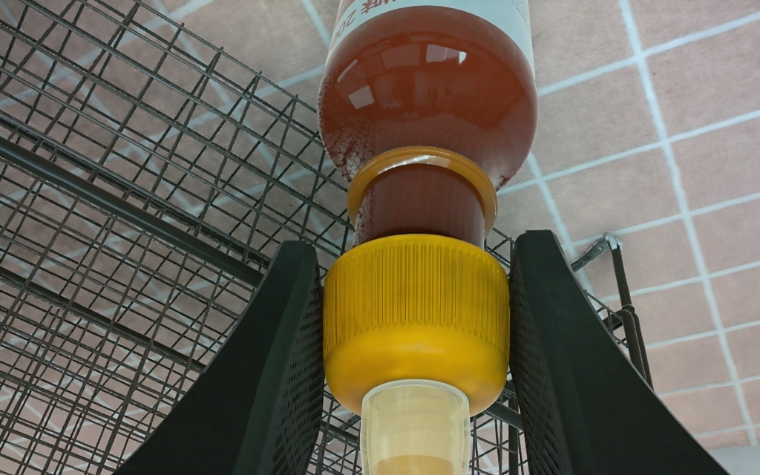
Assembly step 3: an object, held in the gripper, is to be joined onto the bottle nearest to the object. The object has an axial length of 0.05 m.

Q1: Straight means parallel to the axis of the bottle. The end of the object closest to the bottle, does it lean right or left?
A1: It leans left.
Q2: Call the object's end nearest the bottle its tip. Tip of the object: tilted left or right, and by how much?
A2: Left by 4°
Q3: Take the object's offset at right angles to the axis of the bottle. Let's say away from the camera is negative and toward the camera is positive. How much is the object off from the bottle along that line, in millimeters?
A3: +2.0 mm
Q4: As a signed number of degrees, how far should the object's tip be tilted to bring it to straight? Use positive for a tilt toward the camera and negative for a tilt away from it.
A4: -9°
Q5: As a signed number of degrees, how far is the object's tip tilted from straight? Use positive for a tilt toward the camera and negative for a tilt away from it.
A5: +9°
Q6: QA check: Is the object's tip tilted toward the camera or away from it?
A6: The tip is tilted 9° toward the camera.
